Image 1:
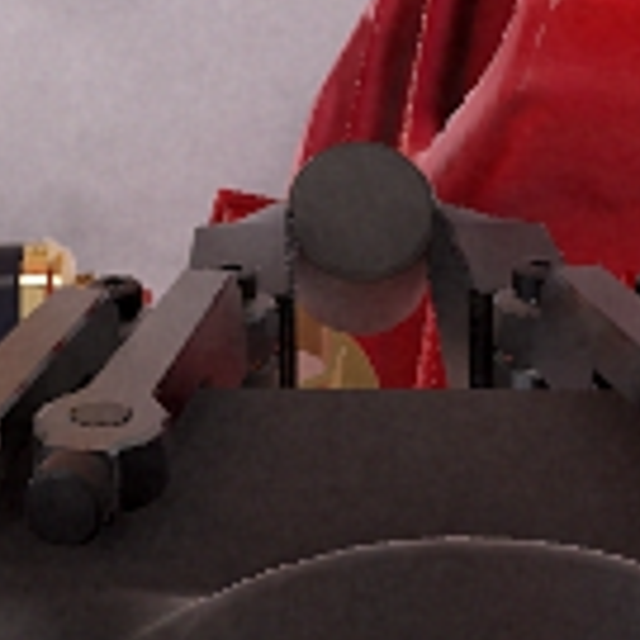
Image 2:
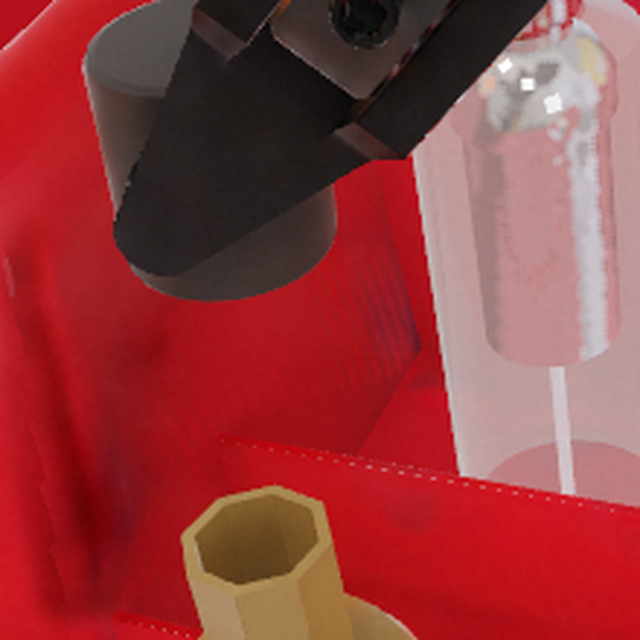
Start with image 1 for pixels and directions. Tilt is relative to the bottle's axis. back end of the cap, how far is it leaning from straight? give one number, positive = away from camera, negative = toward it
-3.6°
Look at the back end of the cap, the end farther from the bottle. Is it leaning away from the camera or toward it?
Toward it
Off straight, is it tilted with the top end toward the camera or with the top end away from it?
Top toward
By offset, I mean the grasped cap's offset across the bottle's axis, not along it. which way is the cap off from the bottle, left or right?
right
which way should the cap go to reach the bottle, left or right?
left
